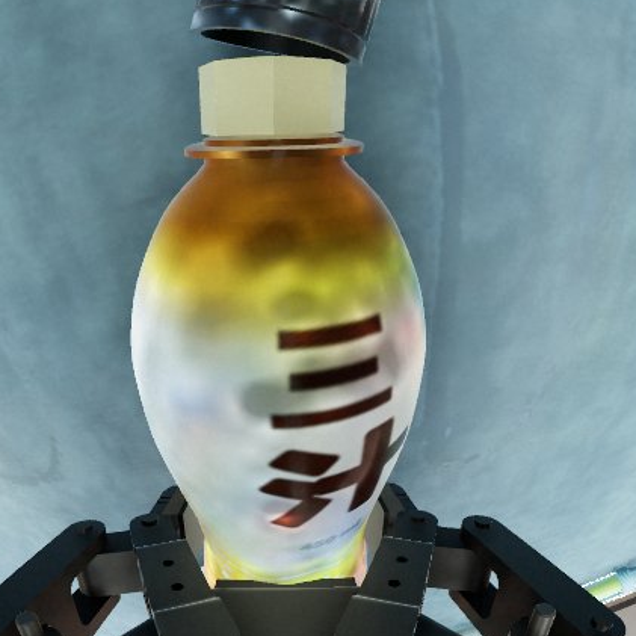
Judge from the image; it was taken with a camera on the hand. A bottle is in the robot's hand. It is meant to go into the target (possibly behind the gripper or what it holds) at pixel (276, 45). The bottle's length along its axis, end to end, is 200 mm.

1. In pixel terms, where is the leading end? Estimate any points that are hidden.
(272, 62)
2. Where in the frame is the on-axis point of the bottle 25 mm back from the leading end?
(274, 190)
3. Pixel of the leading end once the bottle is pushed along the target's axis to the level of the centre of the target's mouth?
(277, 43)
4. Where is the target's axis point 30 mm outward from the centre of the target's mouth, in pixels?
(241, 191)
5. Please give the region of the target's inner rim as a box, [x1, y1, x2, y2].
[201, 28, 350, 63]
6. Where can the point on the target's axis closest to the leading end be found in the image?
(271, 63)
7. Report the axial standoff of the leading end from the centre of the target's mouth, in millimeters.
3.8
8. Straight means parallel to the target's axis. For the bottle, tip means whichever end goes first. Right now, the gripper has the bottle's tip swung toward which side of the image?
Left
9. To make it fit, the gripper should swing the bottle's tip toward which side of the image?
Right
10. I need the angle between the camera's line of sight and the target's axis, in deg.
82
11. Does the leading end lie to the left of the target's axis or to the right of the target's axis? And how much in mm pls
0.2 mm right
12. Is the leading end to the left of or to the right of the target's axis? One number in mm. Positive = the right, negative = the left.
+0.2
